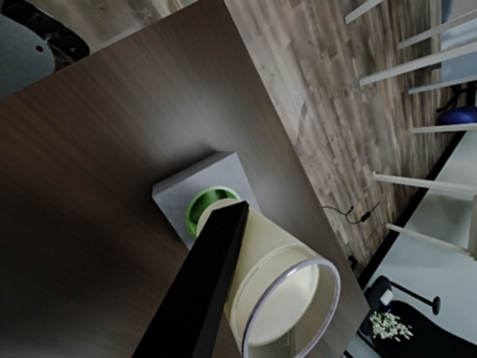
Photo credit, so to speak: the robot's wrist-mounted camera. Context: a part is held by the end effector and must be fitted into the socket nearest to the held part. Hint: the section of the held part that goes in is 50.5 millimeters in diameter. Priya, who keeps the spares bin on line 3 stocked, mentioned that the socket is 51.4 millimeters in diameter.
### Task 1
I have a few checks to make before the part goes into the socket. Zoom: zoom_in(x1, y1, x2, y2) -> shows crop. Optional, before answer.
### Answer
zoom_in(110, 148, 320, 358)
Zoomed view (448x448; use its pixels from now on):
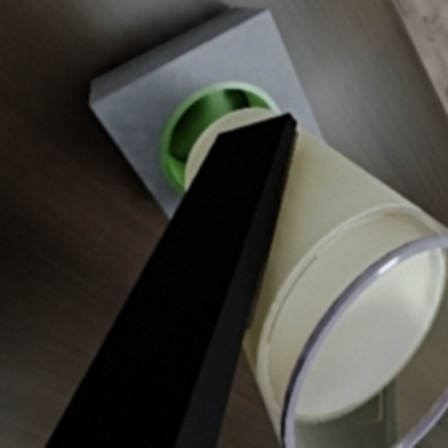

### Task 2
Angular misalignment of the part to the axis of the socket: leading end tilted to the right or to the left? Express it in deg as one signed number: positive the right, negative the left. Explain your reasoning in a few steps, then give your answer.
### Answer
Leading end at (246,165)
50 mm back along its center line: (311,246)
If it were straight, that would be at (314,242)
The difference has a component of 3.7 px to the left
At about 3.29 px/mm, that's 3.7 / 3.29 = 1.1 mm
Its tail end leans asin(1.1 / 50) = 1° that way, so its leading end points to the right
=> +1

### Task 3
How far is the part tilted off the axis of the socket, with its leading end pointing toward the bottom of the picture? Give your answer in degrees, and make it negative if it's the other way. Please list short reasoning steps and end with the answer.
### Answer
Leading end at (246,165)
50 mm back along its center line: (311,246)
If it were straight, that would be at (314,242)
The difference has a component of 2.2 px toward the bottom of the picture
At about 3.2 px/mm, that's 2.2 / 3.2 = 0.7 mm
Its tail end leans asin(0.7 / 50) = 1° that way, so its leading end points toward the top of the picture
=> -1
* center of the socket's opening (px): (227,144)
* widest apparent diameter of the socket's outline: 118 px
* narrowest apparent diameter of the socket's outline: 100 px
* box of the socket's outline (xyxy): [168, 88, 278, 197]
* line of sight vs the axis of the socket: 30 degrees
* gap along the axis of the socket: 19.0 mm
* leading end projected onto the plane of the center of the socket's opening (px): (230,147)
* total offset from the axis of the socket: 2.4 mm
